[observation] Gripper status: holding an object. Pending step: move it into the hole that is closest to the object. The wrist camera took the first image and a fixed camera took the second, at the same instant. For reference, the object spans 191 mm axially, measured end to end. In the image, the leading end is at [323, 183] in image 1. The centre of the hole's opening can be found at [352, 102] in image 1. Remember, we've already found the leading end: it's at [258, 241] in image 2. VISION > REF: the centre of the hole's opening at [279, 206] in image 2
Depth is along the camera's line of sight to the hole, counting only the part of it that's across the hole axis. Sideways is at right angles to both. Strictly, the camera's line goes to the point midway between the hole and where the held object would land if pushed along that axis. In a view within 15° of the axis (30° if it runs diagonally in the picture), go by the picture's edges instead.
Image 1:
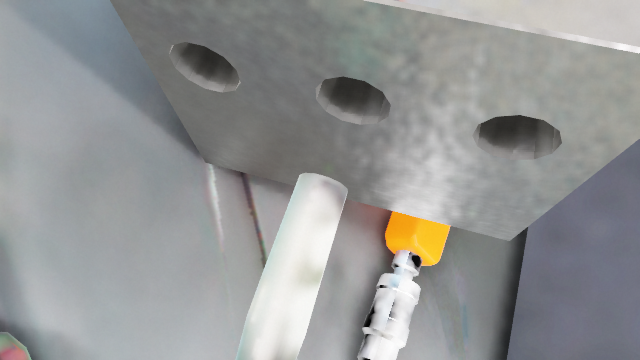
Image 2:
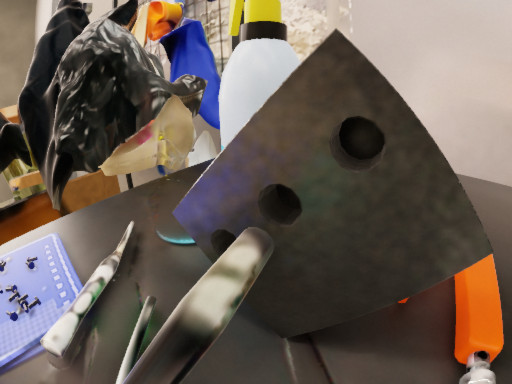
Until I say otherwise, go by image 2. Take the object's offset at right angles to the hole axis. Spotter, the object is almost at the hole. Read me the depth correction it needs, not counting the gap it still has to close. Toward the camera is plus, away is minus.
+1.6 mm
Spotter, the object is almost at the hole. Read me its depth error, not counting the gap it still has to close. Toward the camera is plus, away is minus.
-1.6 mm
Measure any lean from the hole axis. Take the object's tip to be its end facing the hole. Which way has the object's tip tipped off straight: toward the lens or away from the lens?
Toward the lens, by 3°.
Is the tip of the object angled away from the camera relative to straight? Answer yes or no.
no
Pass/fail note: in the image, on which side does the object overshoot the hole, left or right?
Right
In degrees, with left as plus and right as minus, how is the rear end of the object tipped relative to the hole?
-4°
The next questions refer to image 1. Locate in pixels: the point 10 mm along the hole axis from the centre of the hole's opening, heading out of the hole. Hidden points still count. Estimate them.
[340, 139]
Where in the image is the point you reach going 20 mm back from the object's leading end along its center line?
[292, 273]
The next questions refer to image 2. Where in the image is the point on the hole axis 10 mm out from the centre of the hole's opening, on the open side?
[267, 218]
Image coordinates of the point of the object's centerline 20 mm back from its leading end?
[223, 286]
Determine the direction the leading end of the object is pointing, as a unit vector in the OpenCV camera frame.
[0.44, -0.43, 0.79]
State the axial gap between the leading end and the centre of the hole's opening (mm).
19.5 mm
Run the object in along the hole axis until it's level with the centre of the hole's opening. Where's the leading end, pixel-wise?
[282, 214]
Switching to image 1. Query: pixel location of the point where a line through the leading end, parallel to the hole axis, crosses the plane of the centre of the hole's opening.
[347, 109]
